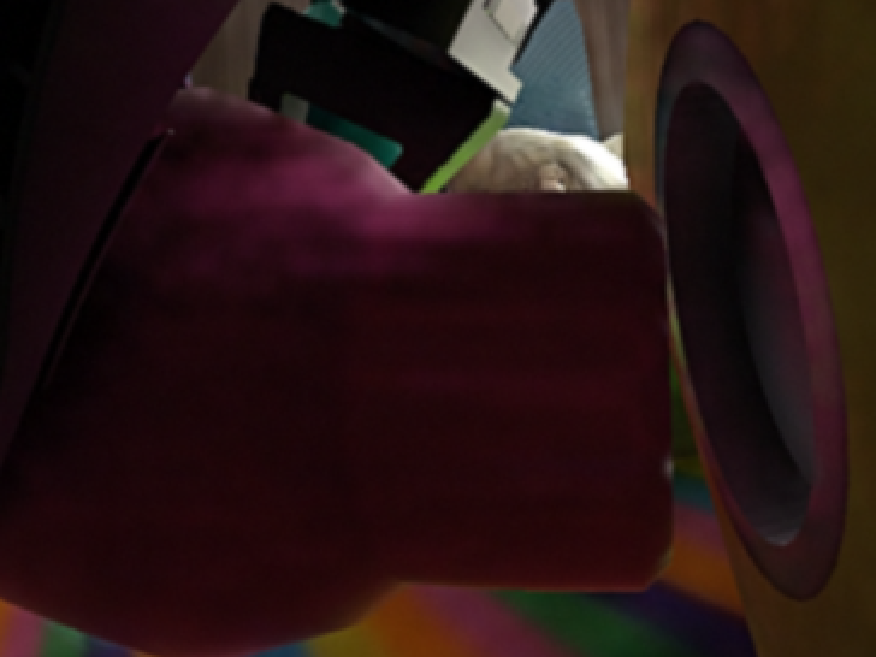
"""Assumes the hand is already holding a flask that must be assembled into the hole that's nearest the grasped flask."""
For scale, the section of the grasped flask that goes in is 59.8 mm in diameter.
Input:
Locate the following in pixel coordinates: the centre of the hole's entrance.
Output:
(719,316)
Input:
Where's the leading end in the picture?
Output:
(664,389)
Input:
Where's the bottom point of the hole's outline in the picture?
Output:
(765,539)
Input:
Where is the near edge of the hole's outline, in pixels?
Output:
(795,284)
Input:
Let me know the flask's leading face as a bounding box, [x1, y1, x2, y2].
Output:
[658, 206, 673, 572]
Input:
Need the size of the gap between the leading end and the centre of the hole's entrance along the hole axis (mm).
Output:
6.6
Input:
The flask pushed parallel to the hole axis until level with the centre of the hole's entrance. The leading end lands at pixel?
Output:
(706,381)
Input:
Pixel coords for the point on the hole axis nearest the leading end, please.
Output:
(669,325)
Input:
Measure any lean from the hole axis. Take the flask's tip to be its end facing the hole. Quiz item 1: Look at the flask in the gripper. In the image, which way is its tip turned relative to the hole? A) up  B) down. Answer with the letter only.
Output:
B
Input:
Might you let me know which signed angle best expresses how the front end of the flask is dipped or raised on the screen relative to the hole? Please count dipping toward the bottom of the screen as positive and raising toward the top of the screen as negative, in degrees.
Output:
+10°
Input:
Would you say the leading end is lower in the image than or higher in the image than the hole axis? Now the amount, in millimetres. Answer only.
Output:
8.6 mm lower
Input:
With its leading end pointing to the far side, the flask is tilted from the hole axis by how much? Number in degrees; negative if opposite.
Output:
-7
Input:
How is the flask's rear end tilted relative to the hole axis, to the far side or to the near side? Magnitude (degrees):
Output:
7 degrees to the far side
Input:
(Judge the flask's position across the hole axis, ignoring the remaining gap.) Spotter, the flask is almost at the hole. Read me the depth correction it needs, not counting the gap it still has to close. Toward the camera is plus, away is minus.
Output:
+16.5 mm
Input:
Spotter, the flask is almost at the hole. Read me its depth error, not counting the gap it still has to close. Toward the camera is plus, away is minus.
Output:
-16.5 mm
